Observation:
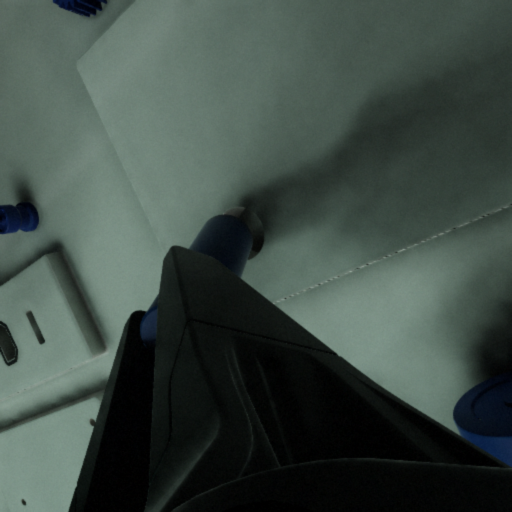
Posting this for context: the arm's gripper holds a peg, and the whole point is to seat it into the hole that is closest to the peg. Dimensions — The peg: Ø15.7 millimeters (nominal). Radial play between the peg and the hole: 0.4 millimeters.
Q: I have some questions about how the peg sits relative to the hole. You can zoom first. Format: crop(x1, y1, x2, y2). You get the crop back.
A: crop(170, 160, 290, 280)
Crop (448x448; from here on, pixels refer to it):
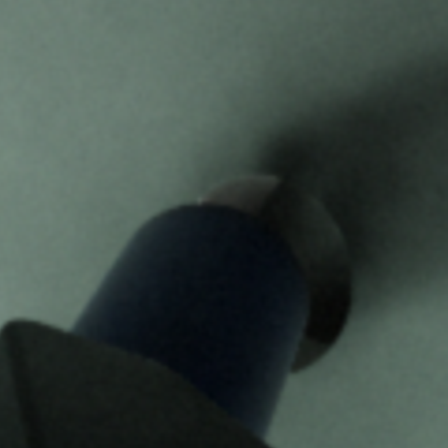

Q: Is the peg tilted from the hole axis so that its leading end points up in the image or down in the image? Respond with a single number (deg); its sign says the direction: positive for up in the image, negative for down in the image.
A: 19

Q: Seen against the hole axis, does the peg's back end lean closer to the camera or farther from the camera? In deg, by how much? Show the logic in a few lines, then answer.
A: Leading end at (212, 293)
10 mm back along its center line: (185, 347)
If it were straight, that would be at (144, 314)
The difference has a component of 24.1 px closer to the camera
At about 11.21 px/mm, that's 24.1 / 11.21 = 2.1 mm
Its back end leans asin(2.1 / 10) = 12° that way, so its leading end points farther from the camera
So: 12° closer

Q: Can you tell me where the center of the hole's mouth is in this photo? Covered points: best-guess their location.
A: (260, 276)

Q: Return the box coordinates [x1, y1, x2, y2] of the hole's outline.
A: [175, 176, 351, 374]

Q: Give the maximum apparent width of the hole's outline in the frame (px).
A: 200

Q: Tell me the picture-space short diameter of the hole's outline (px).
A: 172

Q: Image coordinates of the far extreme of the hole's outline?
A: (180, 301)

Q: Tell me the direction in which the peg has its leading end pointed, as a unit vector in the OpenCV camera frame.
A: [0.14, -0.43, 0.89]

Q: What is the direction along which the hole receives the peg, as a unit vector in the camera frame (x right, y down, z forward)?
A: [0.45, -0.19, 0.87]

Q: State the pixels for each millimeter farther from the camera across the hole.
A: 10.3

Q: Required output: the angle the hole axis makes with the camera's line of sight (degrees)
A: 30

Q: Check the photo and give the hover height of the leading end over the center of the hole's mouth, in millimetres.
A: 8.0

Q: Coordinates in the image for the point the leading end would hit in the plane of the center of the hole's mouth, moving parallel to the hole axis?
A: (260, 278)
